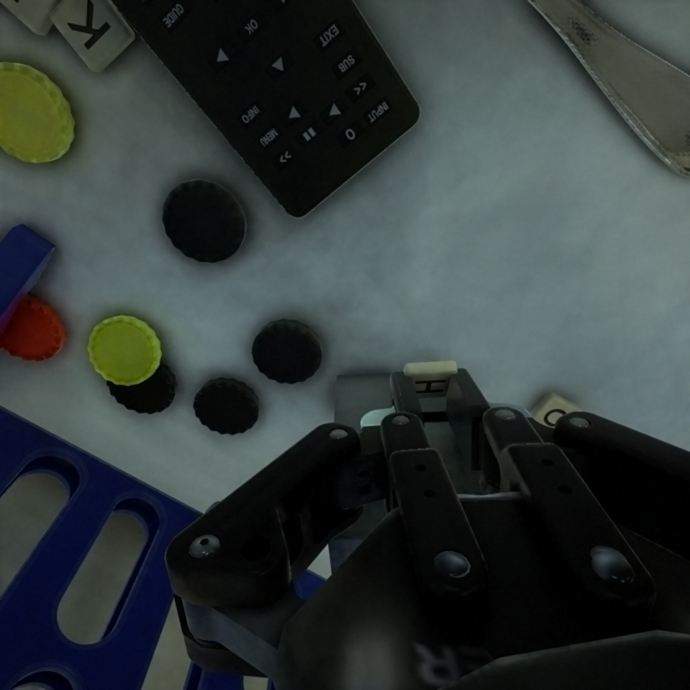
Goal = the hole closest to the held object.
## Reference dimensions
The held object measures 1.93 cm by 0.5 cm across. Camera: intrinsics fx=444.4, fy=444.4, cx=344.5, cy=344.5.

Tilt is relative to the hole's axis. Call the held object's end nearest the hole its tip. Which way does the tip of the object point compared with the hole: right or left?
Left

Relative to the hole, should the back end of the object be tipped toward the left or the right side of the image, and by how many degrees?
Toward the left side, 5 degrees

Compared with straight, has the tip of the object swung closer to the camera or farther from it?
farther

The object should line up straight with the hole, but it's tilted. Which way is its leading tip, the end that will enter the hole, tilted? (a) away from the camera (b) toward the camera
a
